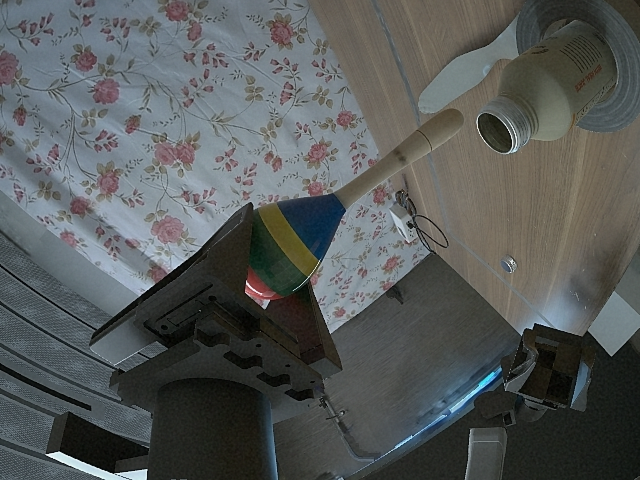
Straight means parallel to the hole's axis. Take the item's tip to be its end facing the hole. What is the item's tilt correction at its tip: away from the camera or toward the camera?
The tip needs 4° away from the camera.

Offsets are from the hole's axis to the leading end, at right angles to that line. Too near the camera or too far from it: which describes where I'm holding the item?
Too far from it.

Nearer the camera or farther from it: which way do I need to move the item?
Nearer the camera.

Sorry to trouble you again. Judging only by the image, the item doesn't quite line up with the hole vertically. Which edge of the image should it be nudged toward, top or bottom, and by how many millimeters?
Bottom, 23 mm
